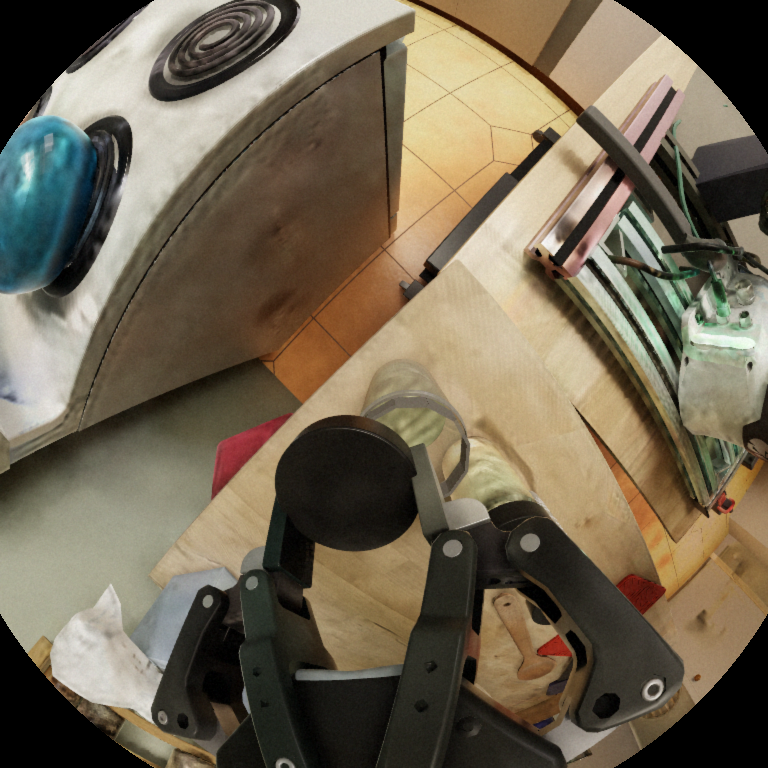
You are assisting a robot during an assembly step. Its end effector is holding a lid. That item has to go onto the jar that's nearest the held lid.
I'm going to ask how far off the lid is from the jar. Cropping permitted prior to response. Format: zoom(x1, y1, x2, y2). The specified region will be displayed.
zoom(160, 300, 500, 640)
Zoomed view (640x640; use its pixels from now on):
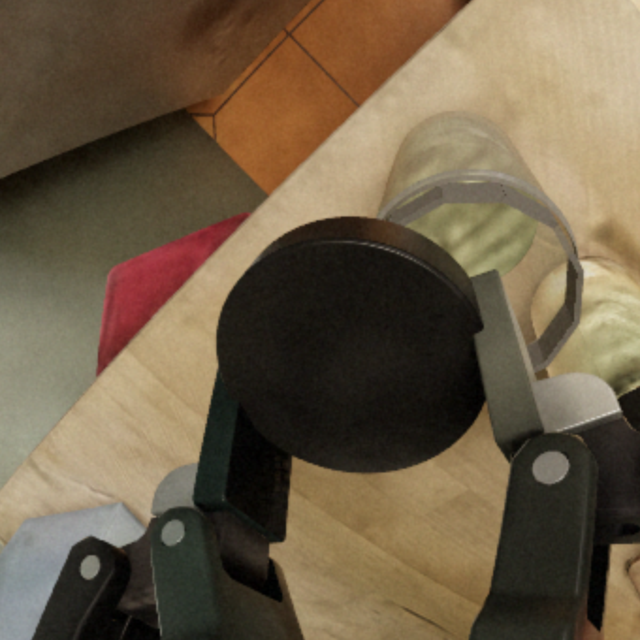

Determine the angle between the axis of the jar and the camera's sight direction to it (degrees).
27°

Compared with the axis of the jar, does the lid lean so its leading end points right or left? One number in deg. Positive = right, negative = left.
1

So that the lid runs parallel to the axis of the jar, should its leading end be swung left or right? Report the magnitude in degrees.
left, 1°

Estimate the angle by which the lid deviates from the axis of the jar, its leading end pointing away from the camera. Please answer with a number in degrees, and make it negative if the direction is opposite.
1

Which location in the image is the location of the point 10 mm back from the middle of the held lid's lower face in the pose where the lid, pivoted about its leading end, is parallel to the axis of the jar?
(351, 365)

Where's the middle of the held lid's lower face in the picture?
(358, 338)

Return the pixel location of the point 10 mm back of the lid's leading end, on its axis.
(351, 364)

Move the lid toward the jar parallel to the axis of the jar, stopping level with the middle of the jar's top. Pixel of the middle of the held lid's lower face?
(360, 332)

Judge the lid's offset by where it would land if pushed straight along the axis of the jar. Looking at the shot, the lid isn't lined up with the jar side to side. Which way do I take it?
Right

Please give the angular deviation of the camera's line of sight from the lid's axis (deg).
30°

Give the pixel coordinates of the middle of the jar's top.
(474, 302)

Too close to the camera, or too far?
Too far.

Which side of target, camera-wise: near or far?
Far.
